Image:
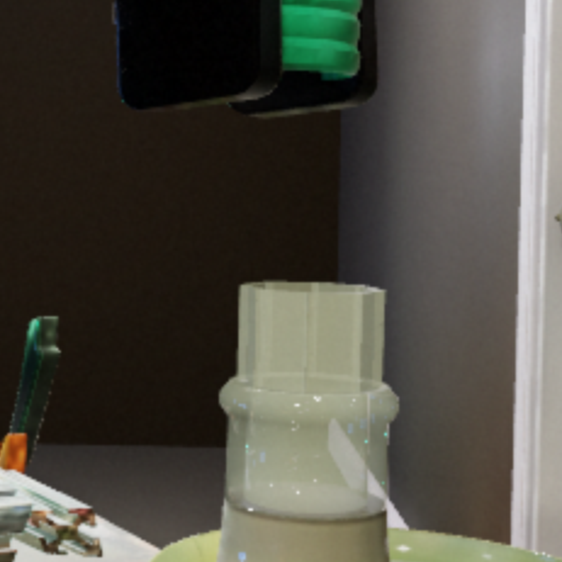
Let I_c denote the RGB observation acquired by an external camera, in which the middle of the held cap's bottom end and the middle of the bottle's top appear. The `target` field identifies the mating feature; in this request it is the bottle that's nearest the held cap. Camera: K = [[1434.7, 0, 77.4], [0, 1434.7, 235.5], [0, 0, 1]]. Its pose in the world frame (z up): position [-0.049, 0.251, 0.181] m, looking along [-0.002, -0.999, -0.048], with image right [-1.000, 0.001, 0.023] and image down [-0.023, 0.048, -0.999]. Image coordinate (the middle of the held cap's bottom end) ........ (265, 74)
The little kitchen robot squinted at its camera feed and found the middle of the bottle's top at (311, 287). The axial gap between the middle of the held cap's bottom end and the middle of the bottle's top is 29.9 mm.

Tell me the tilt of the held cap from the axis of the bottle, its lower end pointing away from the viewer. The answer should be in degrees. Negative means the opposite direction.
0
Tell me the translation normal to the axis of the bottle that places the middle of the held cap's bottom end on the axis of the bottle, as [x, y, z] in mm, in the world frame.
[-7.7, -2.0, 0.0]
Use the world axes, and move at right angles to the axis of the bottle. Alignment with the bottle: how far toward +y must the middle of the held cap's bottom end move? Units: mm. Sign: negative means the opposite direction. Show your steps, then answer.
Move to the right ≈ 7.4 mm, along [-0.99, 0.15, 0.00]
Move away from the viewer ≈ 3.1 mm, along [-0.15, -0.99, 0.00]
y: 7.4 × 0.15 + 3.1 × -0.99 = -2.0 mm
Final answer: -2.0
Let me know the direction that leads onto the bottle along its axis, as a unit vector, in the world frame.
[0.00, 0.00, -1.00]
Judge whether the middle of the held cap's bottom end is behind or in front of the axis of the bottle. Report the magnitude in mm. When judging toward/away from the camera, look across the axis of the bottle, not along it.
Can't tell exactly from this view: probably between 6.0 mm in front and 12.0 mm behind. I'd look again from closer, or from another side.
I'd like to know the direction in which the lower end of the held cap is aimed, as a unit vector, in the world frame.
[0.01, 0.00, -1.00]
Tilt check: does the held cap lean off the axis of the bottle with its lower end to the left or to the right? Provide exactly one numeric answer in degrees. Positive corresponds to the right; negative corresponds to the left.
0
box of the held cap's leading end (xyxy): [174, 68, 358, 80]
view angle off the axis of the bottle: 85 degrees
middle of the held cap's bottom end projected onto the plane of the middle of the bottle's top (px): (259, 287)
